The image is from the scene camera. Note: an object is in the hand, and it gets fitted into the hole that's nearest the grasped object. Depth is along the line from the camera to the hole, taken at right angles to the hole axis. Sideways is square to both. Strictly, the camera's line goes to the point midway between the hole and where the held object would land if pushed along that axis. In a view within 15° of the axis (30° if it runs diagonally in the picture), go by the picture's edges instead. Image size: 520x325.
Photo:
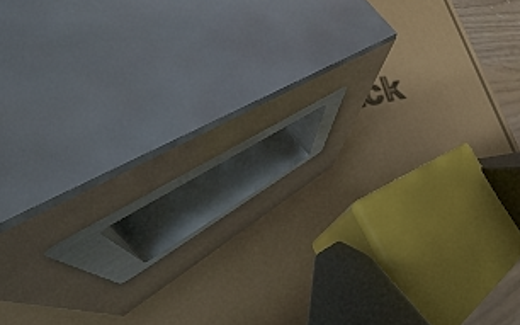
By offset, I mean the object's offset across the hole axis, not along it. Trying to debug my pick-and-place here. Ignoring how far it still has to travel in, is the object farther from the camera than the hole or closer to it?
Farther
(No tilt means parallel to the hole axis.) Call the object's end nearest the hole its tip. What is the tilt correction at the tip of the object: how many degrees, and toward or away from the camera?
3.2° toward the camera
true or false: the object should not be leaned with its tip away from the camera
true
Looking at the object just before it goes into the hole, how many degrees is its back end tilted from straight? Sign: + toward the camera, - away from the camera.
+3.2°
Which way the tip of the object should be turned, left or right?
It should be turned to the left.
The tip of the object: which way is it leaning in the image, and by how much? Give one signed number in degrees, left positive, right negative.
-12.8°
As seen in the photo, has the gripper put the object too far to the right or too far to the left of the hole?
It has put it too far to the right.
